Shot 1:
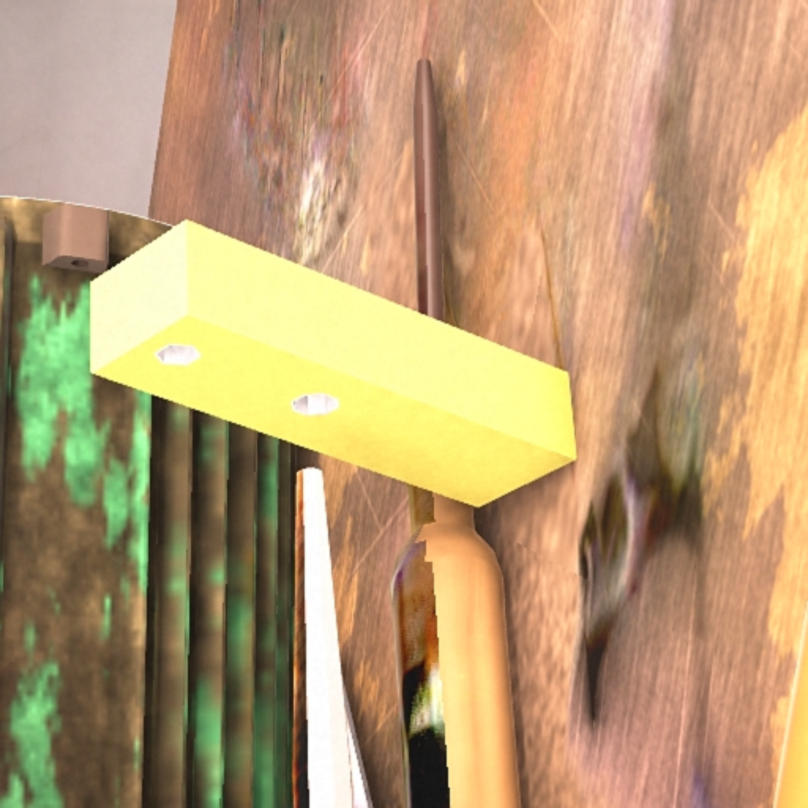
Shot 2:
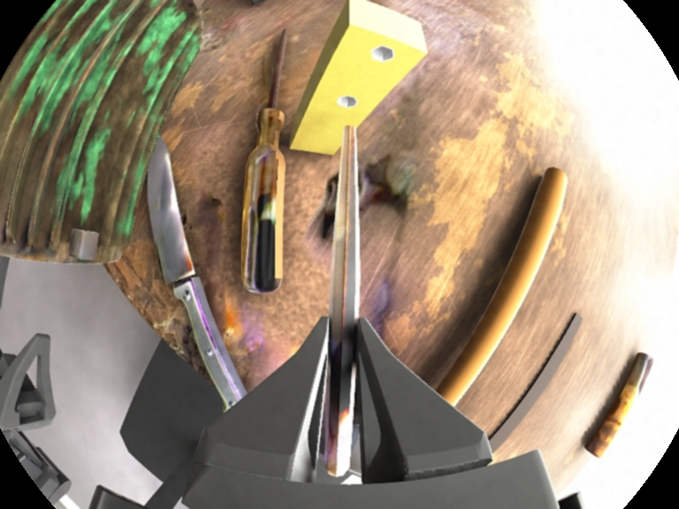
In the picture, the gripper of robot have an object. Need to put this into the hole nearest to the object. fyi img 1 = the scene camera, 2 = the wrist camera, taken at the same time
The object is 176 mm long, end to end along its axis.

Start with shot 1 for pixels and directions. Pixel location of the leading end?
[309, 473]
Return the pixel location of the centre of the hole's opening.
[315, 404]
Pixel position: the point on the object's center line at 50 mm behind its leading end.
[318, 687]
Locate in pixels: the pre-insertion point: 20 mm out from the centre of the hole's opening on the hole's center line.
[318, 485]
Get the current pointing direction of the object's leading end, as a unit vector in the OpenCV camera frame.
[-0.05, -0.89, 0.45]
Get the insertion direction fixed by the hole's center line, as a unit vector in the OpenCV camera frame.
[-0.05, -0.89, 0.45]
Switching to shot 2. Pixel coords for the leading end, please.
[349, 128]
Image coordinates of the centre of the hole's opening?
[347, 101]
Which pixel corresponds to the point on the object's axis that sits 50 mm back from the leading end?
[346, 230]
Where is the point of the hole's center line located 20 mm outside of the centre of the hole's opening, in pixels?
[346, 133]
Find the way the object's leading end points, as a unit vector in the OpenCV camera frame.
[0.04, -1.00, 0.05]
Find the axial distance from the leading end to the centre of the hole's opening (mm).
18.2 mm
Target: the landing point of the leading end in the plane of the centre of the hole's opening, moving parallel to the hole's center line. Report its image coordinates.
[350, 99]
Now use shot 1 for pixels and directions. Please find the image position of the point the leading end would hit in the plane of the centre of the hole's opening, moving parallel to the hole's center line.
[306, 400]
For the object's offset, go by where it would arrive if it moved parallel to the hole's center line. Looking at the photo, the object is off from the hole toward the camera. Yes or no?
Yes
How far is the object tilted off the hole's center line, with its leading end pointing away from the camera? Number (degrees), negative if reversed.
0
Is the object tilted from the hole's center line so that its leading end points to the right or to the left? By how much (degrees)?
0°
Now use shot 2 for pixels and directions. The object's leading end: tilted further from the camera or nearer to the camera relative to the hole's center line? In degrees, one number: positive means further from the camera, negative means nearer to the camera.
0
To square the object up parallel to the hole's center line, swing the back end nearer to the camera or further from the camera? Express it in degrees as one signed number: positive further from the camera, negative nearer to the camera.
0
